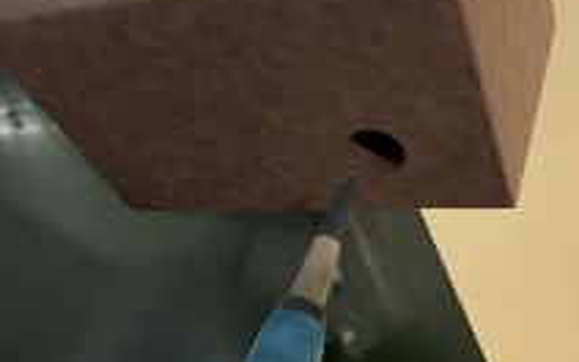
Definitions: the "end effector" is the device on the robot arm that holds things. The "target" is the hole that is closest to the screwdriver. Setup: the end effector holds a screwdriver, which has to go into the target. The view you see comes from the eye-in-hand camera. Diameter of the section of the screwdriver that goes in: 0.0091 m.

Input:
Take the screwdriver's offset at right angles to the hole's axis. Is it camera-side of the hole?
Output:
Yes.
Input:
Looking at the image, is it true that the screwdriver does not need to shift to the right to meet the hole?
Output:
No
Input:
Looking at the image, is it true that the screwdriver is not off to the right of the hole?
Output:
Yes
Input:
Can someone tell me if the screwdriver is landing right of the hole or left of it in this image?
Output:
It's landing left of it.
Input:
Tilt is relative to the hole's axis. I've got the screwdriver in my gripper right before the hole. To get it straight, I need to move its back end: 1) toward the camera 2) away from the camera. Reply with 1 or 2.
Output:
2
